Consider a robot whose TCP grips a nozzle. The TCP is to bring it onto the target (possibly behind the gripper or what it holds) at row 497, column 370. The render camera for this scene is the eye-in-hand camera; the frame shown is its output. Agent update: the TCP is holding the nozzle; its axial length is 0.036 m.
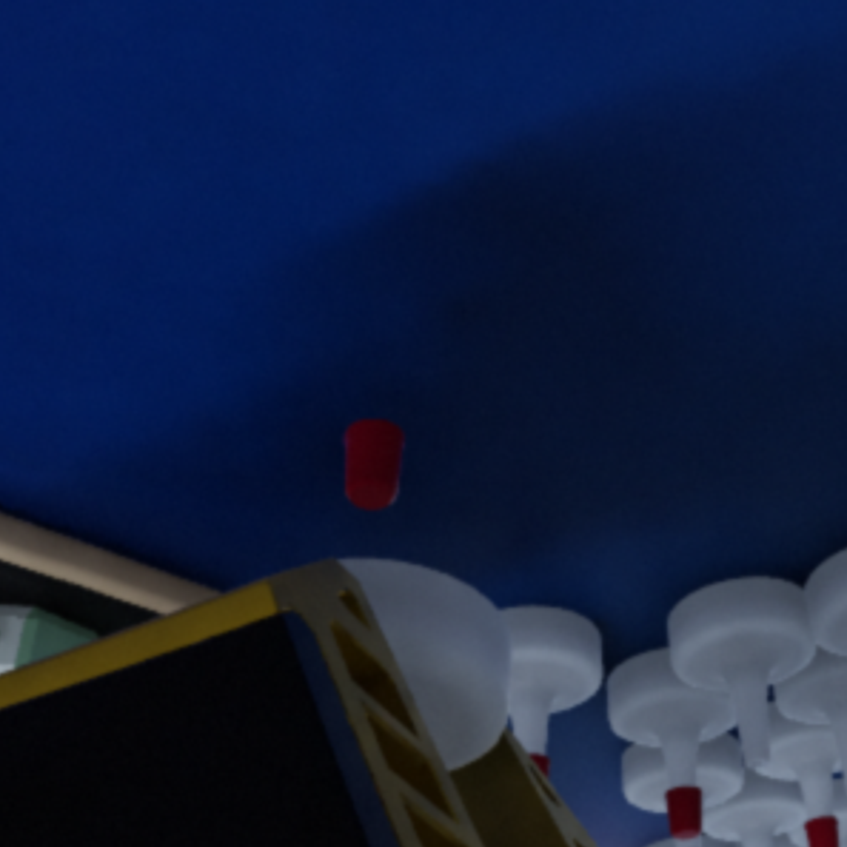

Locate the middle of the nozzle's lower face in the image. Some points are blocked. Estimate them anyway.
(377, 639)
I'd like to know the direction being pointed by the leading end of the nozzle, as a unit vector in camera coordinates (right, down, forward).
[0.11, -0.61, 0.78]
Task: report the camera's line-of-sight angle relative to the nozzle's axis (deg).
56 degrees
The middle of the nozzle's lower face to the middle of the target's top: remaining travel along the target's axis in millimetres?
25 mm
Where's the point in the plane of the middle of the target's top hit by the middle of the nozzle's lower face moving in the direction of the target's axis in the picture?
(387, 472)
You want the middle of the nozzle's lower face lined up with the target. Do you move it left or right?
left
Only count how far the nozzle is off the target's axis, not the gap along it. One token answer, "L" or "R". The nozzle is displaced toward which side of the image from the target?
R
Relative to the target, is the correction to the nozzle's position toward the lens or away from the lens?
Away from the lens
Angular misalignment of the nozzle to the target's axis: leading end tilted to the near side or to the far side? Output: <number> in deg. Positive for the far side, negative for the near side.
+5
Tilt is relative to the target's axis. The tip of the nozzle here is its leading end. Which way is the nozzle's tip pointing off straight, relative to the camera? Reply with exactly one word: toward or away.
away
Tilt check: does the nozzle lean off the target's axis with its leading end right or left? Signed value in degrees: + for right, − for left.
+3
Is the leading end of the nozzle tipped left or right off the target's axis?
right
